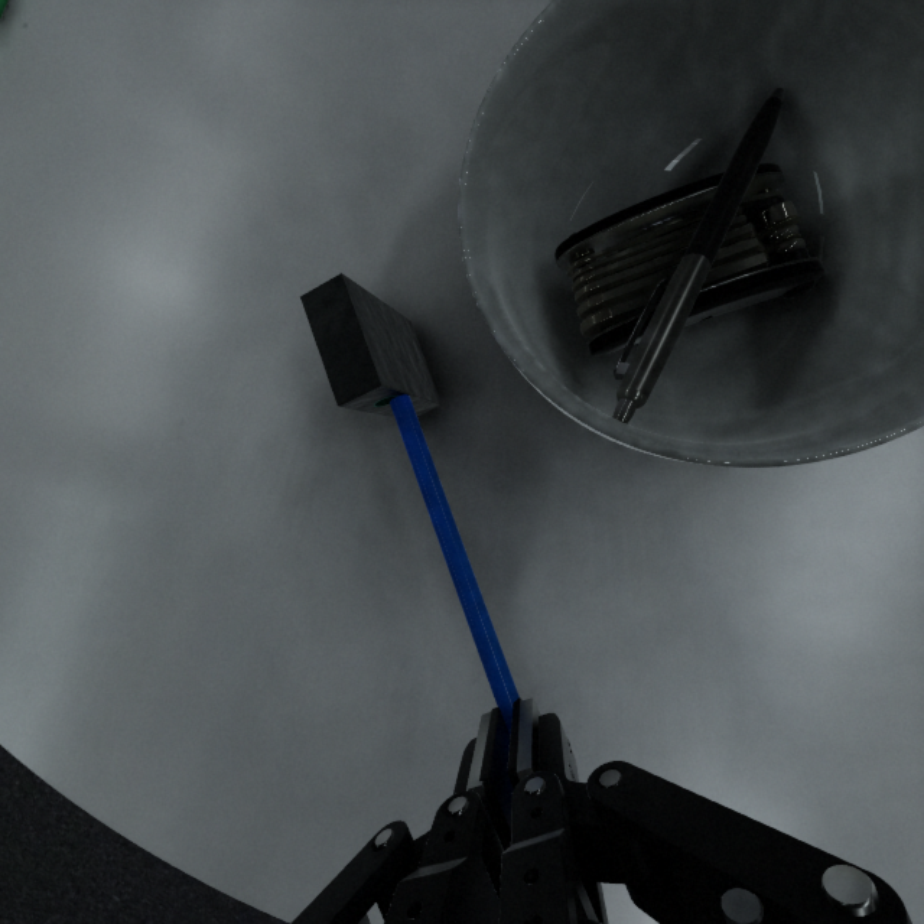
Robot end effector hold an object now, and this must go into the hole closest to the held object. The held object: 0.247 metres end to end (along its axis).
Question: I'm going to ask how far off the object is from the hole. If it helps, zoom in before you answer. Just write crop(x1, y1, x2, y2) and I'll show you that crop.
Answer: crop(320, 340, 470, 490)
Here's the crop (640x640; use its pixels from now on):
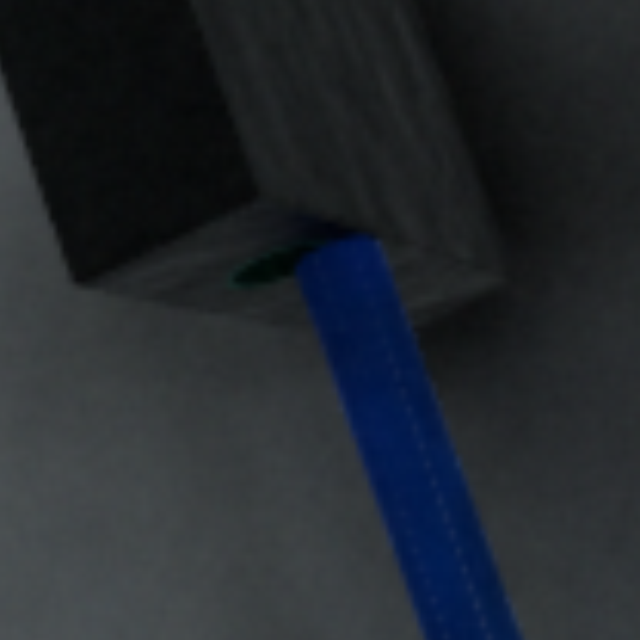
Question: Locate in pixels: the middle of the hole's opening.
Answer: (281, 265)
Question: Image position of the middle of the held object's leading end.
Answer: (337, 257)
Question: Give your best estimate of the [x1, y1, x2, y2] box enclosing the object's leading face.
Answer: [294, 236, 380, 278]
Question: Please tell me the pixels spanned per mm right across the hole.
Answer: 11.3
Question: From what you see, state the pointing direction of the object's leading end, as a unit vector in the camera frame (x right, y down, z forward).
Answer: [-0.35, -0.92, 0.19]
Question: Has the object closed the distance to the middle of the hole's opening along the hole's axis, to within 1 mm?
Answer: yes
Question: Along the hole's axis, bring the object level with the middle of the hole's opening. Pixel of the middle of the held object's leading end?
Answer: (334, 249)
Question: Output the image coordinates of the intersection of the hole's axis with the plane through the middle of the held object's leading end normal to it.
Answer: (284, 274)
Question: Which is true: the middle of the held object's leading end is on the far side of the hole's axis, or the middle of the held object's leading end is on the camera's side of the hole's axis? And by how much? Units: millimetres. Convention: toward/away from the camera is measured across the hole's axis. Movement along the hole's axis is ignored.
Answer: far side, 0.6 mm
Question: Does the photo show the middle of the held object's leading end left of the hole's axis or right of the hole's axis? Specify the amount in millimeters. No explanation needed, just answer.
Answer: right, 4.9 mm
